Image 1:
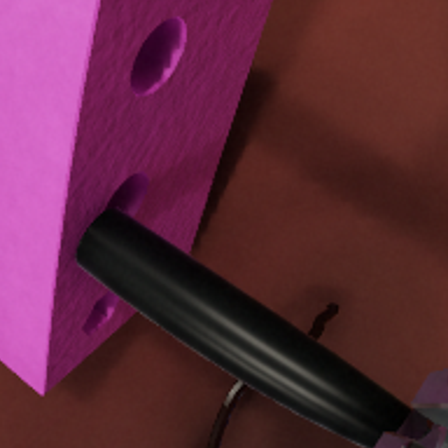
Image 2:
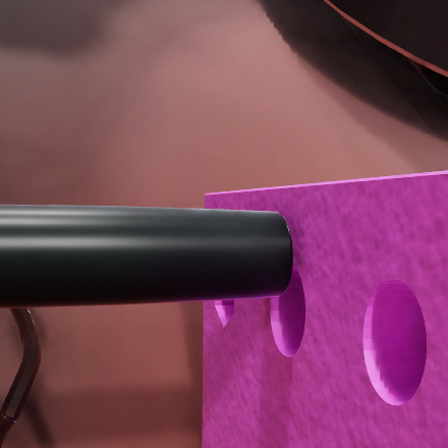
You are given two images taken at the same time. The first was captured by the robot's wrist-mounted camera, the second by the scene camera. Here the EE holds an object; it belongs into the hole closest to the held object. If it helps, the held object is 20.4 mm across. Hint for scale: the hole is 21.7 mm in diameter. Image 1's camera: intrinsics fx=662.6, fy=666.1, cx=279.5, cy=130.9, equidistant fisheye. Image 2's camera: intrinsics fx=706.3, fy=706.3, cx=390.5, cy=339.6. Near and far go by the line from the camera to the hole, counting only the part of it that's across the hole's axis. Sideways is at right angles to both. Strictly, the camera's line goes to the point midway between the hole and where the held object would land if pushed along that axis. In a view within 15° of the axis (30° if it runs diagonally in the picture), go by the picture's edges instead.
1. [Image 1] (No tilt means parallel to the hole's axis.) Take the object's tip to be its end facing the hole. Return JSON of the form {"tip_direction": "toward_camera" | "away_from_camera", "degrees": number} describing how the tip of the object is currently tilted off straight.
{"tip_direction": "toward_camera", "degrees": 3}
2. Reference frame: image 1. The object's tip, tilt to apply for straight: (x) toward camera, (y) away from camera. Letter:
y
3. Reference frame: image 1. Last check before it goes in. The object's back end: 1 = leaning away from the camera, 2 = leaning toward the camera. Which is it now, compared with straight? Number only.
1
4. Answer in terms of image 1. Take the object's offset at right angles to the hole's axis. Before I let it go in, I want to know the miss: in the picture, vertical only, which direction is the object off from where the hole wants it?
Down
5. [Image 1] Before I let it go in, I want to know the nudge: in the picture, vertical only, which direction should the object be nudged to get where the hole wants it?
Up
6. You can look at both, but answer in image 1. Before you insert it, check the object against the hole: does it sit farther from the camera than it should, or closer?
Closer
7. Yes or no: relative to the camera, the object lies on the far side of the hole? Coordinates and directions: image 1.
No
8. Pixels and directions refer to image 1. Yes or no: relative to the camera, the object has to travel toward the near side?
No
